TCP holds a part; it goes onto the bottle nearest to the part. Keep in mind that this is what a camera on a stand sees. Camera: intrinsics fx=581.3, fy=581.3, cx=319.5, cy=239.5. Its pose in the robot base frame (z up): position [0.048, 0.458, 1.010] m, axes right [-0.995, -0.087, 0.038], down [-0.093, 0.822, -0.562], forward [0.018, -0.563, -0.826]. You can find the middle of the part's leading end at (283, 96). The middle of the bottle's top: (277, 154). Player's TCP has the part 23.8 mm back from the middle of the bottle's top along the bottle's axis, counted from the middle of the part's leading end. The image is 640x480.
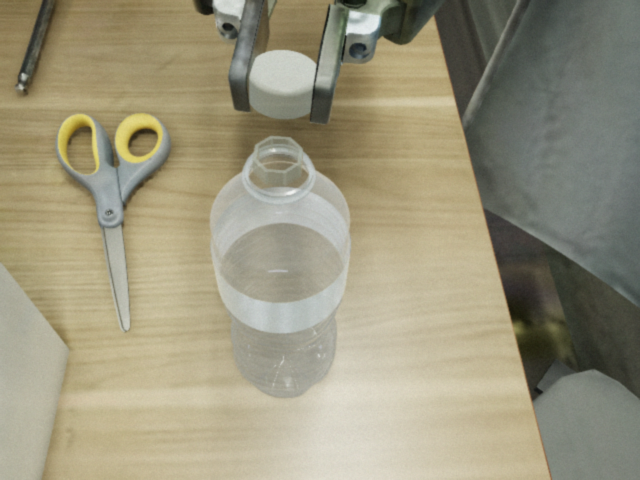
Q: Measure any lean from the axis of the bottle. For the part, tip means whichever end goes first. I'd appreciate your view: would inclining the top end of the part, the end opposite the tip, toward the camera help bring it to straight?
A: Yes
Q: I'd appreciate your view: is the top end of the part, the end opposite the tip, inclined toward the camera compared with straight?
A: No
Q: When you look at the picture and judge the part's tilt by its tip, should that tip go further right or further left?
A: The tip should go further right.
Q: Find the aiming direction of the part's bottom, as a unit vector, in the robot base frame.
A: [0.04, 0.08, -1.00]
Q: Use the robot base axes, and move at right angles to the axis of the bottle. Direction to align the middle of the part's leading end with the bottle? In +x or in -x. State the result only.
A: +x
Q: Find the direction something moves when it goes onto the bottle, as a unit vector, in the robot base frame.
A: [0.00, 0.00, -1.00]
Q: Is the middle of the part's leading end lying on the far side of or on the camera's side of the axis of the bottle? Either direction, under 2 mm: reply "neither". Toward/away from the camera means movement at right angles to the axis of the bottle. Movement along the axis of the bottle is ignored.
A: Far side
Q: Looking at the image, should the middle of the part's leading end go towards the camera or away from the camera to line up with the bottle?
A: Towards
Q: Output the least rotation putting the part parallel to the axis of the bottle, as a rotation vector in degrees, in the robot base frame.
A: [-5, 2, 0]
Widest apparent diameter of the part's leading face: 71 px
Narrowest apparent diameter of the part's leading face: 44 px
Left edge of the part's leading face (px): (247, 95)
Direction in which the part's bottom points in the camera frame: [-0.09, 0.62, 0.78]
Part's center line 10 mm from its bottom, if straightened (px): (282, 74)
